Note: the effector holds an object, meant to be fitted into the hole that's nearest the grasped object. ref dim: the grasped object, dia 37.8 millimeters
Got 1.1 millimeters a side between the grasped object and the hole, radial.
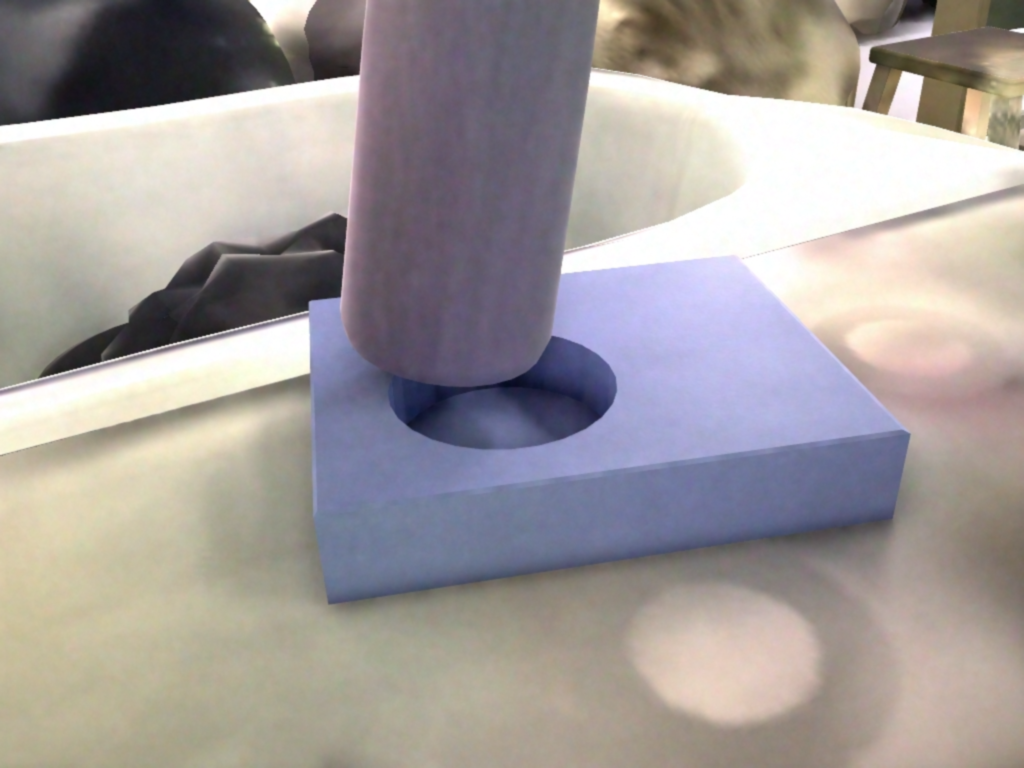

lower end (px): [445, 336]
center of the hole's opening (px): [502, 384]
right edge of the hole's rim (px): [616, 377]
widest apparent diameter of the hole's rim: 229 px
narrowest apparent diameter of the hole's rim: 118 px
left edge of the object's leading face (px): [344, 327]
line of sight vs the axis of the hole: 59°
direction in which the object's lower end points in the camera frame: [-0.13, 0.85, 0.52]
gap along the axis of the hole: 4.9 mm
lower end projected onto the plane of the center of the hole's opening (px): [446, 359]

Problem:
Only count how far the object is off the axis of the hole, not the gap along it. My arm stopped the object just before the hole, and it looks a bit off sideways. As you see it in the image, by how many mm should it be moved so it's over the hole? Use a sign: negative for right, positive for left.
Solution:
-9.7 mm

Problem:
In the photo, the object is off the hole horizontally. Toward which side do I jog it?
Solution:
The right side

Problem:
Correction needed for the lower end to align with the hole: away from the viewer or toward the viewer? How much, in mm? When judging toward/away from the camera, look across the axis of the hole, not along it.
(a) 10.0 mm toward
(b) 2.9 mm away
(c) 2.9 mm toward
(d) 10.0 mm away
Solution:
a

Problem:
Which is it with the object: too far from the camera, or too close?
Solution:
Too far from the camera, 10.0 mm.

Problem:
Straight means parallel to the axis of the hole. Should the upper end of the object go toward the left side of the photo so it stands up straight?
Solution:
Yes

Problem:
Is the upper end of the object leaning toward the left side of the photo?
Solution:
No
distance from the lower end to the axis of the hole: 14.0 mm
